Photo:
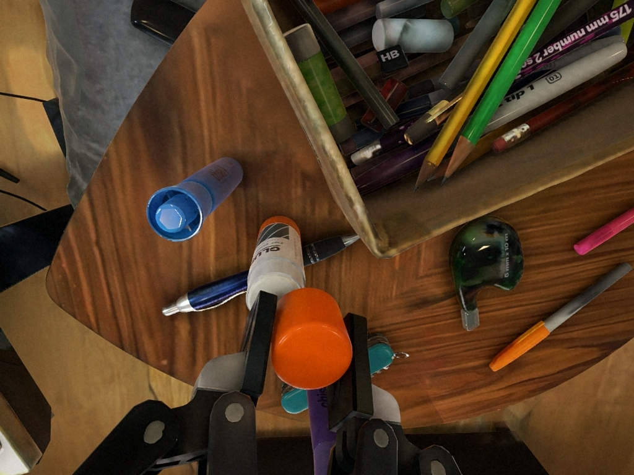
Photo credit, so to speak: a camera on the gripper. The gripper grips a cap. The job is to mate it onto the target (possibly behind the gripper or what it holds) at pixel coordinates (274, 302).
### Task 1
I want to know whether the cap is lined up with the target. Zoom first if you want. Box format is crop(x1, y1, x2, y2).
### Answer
crop(200, 240, 380, 420)
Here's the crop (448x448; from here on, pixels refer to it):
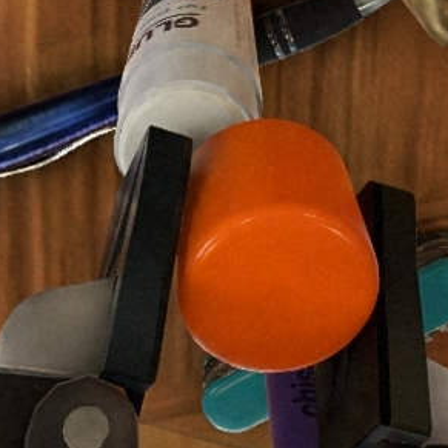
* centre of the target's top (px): [186, 155]
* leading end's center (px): [263, 194]
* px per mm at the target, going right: 6.1
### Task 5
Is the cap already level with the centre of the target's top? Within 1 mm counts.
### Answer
no
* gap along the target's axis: 8 mm
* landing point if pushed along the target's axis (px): [260, 169]
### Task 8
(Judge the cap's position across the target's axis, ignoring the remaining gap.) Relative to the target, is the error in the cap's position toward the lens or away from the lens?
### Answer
Away from the lens
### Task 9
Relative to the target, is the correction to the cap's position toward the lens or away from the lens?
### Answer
Toward the lens
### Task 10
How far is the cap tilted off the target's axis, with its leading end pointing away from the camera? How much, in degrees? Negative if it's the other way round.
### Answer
-3
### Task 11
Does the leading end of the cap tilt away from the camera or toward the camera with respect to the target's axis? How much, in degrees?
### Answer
toward, 3 deg
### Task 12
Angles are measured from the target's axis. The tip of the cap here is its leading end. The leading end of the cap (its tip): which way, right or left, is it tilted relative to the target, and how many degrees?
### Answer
Left, 3°
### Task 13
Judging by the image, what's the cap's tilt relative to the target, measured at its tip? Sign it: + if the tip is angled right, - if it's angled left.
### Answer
-3°
